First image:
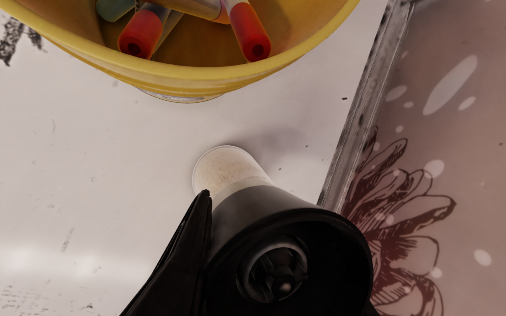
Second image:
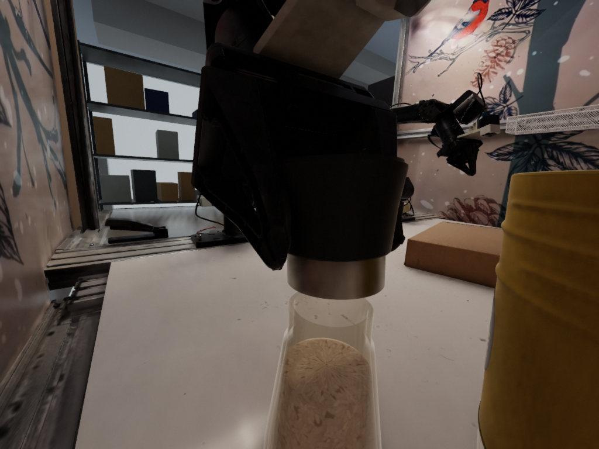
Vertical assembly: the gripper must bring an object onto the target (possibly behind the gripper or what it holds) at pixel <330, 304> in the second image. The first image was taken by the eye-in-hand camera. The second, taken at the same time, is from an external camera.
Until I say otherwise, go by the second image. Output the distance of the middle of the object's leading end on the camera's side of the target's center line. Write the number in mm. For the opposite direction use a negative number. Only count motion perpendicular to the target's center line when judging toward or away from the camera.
-6.7
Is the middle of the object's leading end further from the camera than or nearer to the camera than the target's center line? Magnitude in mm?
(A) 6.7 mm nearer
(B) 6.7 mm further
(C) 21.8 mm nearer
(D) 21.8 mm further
B
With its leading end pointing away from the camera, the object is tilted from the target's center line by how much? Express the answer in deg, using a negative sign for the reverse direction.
-4
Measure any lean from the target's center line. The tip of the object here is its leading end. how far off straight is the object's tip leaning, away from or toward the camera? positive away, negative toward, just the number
-4°
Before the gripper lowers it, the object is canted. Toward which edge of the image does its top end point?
Left
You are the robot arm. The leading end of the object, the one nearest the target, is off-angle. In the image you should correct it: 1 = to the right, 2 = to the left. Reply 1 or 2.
2
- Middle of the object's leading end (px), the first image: (248, 220)
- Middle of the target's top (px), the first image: (253, 209)
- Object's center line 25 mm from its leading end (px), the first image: (262, 247)
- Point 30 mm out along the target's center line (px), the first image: (274, 232)
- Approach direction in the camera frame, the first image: [-0.31, -0.13, 0.94]
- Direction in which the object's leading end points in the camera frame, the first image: [-0.28, -0.21, 0.94]
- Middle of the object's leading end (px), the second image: (334, 279)
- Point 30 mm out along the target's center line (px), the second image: (334, 244)
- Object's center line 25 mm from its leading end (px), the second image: (335, 229)
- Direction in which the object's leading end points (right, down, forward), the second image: [0.01, 0.99, 0.12]
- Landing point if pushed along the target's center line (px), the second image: (333, 298)
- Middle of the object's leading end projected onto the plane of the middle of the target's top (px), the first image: (243, 213)
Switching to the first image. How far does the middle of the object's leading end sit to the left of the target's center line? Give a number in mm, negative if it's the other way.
+6.6
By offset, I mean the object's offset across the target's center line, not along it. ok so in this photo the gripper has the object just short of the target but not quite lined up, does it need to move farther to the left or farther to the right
farther to the right
